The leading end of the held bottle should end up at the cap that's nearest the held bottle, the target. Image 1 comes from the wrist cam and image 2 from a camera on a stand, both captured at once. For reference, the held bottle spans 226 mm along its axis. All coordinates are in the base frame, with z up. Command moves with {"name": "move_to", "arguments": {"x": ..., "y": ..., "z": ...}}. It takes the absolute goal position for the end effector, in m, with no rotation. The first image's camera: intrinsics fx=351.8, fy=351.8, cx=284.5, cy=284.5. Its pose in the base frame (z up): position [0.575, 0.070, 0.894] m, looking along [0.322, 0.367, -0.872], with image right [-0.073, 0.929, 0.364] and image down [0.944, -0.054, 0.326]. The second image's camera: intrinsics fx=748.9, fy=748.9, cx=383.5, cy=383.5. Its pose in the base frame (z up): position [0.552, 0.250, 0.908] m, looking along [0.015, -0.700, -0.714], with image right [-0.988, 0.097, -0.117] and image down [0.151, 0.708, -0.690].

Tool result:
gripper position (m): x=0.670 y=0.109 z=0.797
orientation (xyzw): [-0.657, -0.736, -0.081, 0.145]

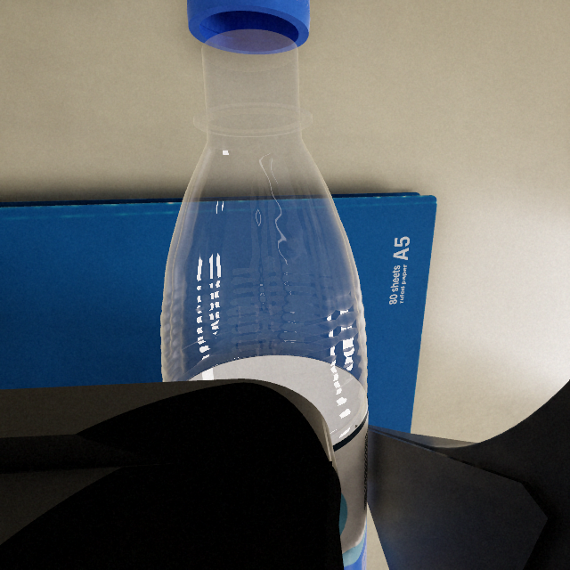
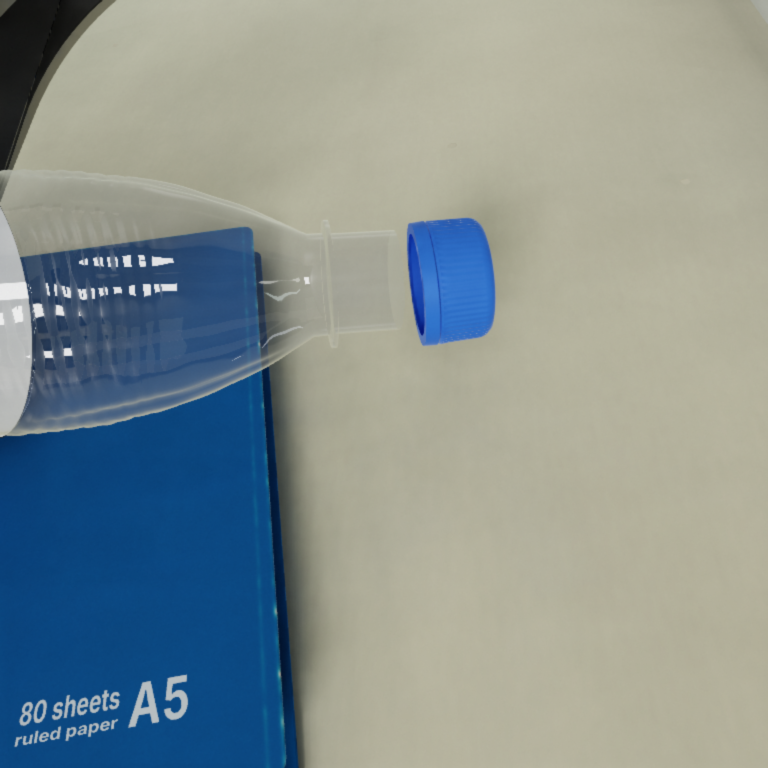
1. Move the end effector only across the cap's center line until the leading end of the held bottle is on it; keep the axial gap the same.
{"name": "move_to", "arguments": {"x": 0.670, "y": 0.109, "z": 0.795}}
